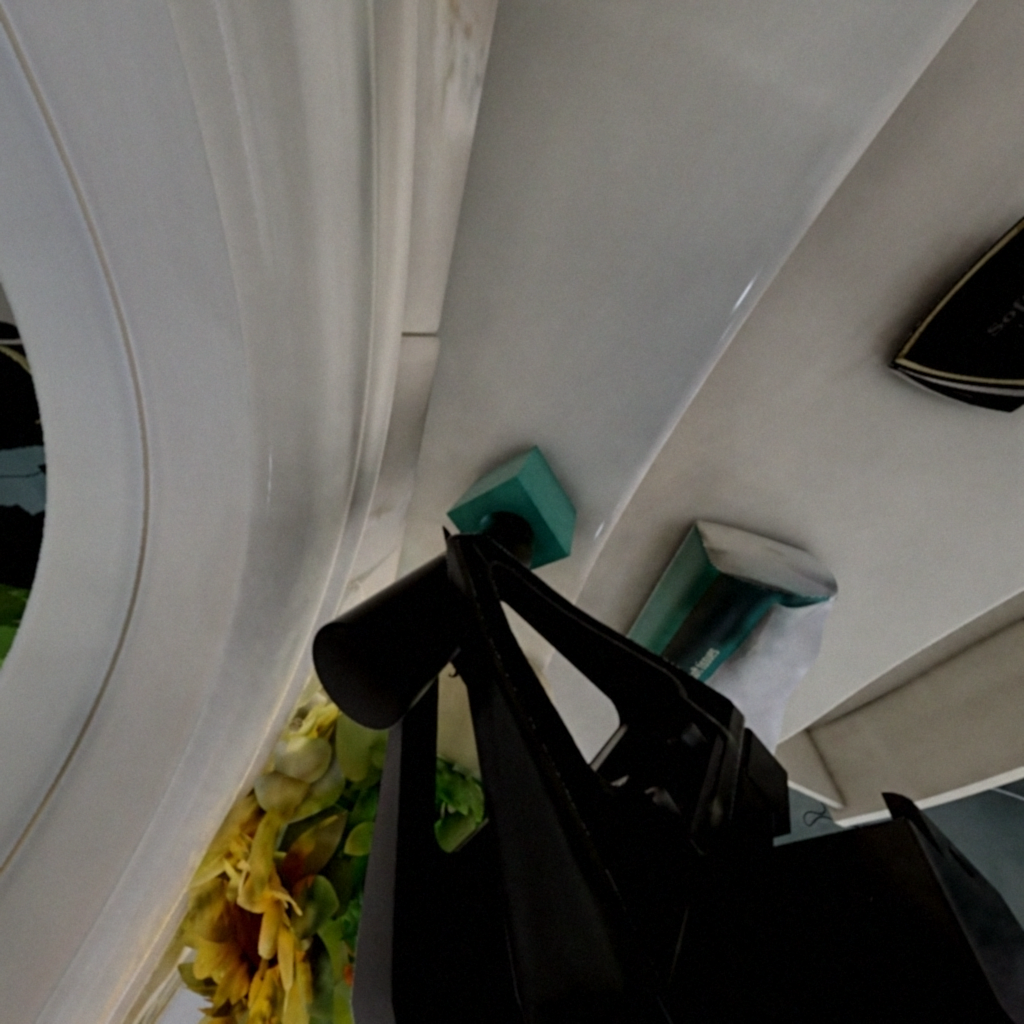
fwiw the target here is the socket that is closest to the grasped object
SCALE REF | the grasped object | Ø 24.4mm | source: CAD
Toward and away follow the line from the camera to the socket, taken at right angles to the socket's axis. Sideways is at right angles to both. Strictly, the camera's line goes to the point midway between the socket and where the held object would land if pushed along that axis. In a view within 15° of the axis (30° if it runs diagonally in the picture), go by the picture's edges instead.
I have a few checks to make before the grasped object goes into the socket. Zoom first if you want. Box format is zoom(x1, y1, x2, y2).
zoom(320, 510, 690, 880)
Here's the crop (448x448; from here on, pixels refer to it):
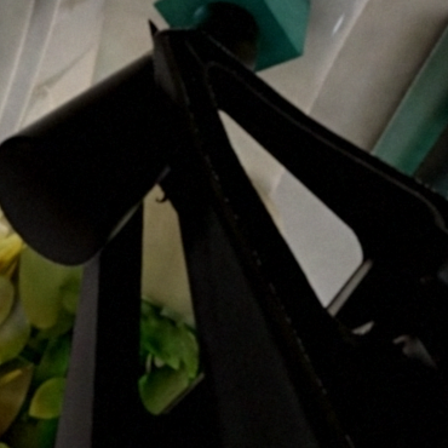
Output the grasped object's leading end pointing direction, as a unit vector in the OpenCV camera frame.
[0.39, -0.24, 0.89]
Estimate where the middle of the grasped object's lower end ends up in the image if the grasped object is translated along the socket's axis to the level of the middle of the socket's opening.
(228, 37)
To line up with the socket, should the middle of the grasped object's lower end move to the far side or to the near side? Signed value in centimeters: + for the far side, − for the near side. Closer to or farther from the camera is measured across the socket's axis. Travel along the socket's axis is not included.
-0.11
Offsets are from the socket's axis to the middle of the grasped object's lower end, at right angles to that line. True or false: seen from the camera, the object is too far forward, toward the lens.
False
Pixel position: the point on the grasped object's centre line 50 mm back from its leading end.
(132, 126)
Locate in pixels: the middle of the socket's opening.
(225, 33)
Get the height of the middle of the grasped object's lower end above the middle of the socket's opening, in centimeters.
0.59 cm
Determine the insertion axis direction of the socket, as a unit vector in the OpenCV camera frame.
[0.25, -0.47, 0.85]
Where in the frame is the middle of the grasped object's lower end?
(224, 47)
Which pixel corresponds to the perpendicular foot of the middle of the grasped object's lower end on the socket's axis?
(220, 42)
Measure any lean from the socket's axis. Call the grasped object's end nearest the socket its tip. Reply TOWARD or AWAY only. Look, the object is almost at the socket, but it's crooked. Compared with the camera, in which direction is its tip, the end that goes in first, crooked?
AWAY
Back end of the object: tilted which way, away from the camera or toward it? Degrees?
Toward the camera, 9°
